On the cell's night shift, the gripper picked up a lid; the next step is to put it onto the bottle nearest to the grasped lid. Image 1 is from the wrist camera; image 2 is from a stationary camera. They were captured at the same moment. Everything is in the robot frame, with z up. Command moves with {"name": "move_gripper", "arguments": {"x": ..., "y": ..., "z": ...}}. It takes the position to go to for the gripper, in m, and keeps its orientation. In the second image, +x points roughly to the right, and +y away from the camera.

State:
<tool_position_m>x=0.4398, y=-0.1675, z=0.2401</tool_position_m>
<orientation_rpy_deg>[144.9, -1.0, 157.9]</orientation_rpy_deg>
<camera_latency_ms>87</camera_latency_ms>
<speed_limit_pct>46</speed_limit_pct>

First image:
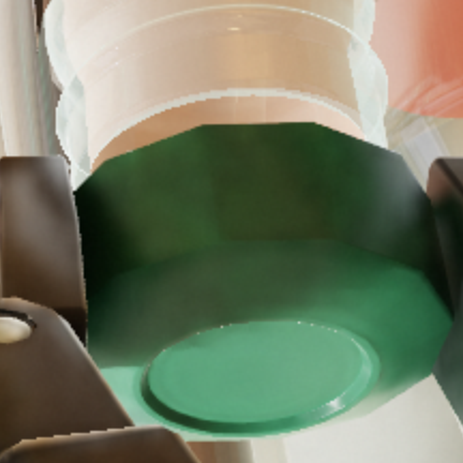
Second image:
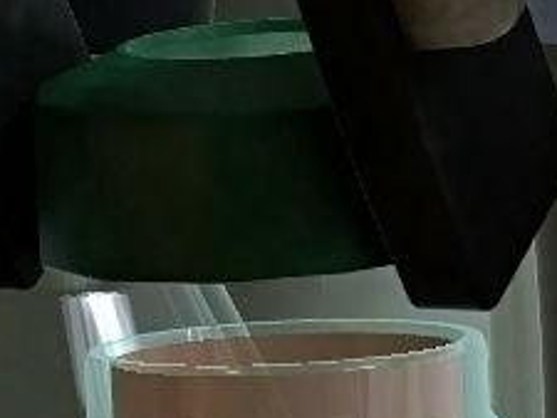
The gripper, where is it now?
x=0.4398, y=-0.1675, z=0.2401
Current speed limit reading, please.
46%
